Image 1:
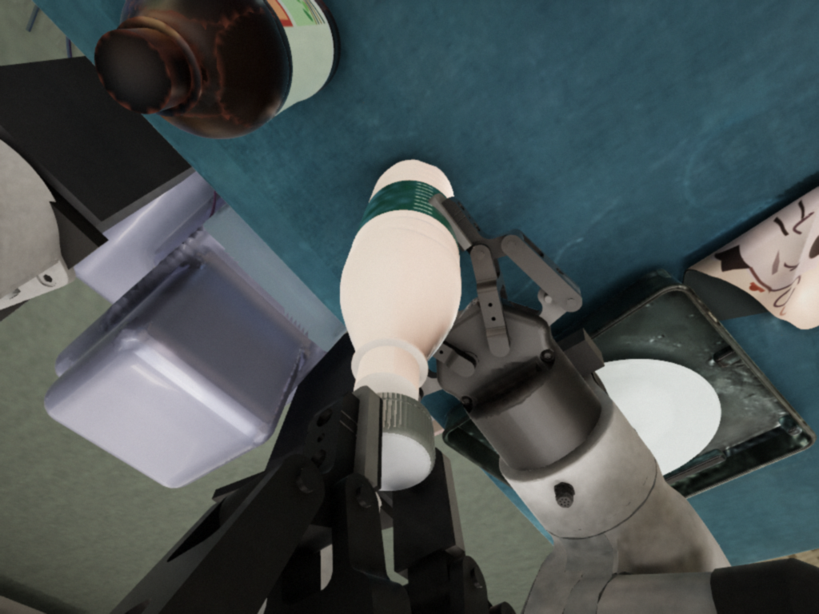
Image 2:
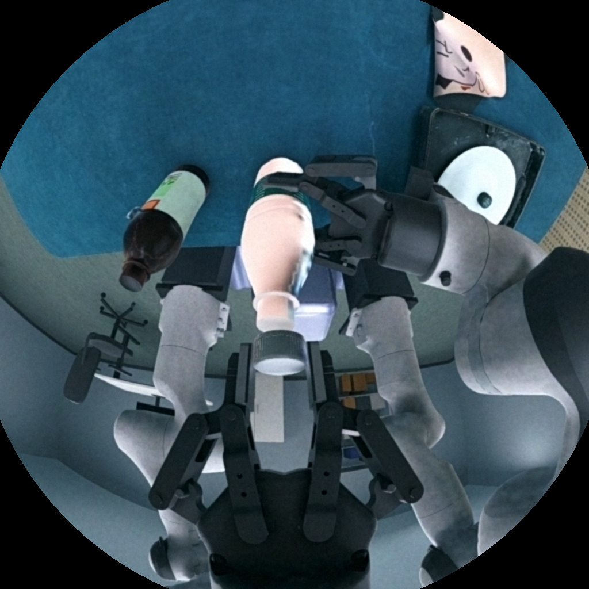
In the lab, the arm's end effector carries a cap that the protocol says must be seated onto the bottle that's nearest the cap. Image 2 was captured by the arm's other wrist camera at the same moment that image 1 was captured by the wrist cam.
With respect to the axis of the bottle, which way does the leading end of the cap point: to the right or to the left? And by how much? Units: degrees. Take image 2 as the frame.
Left, 1°

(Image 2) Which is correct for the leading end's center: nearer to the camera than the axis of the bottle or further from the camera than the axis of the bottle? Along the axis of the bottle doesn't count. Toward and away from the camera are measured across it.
Nearer

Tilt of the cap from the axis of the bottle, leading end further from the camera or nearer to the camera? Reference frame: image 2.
Further

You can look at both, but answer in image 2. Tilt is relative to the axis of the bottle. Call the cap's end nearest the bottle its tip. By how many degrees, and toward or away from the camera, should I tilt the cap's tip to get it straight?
3 degrees, toward the camera.
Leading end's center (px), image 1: [388, 423]
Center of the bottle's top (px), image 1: [385, 396]
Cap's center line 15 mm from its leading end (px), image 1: [386, 458]
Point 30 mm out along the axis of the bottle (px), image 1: [375, 463]
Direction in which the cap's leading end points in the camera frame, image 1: [0.01, -0.54, 0.84]
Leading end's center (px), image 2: [279, 341]
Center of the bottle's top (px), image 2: [275, 325]
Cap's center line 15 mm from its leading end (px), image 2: [280, 364]
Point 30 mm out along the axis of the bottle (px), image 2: [275, 370]
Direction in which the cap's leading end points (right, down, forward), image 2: [-0.05, -0.78, 0.62]
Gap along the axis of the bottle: 11.6 mm
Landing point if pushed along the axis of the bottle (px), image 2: [279, 325]
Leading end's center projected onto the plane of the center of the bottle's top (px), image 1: [391, 400]
